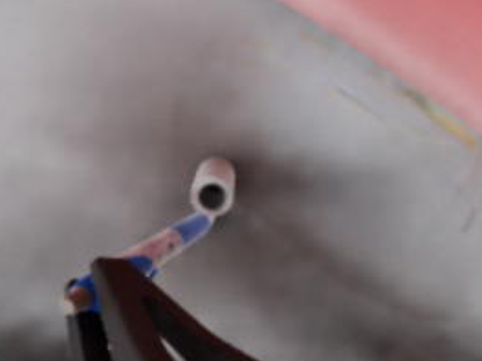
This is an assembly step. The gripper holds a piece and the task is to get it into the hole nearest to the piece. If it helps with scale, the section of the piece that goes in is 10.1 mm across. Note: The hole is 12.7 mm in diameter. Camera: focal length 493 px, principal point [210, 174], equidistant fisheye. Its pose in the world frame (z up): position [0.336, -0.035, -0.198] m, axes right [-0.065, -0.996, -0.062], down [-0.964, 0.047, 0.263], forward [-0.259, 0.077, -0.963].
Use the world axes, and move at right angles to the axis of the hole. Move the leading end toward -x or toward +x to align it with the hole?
+x
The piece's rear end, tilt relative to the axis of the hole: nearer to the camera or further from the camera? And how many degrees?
nearer, 8°
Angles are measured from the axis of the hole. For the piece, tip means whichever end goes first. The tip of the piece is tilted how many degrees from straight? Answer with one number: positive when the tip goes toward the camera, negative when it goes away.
-8°
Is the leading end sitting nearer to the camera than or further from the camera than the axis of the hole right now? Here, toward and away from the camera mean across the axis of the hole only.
further
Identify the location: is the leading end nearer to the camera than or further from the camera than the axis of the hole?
further
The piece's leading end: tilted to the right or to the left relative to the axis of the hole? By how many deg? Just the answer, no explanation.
right, 13°
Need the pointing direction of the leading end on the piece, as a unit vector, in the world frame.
[-0.19, -0.18, -0.97]
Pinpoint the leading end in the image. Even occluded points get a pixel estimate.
[211, 216]
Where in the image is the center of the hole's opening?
[211, 196]
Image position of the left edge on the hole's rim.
[199, 194]
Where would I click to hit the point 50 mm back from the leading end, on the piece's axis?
[180, 236]
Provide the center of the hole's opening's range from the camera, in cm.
24.6 cm
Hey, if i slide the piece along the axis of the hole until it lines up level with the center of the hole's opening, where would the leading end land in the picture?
[211, 214]
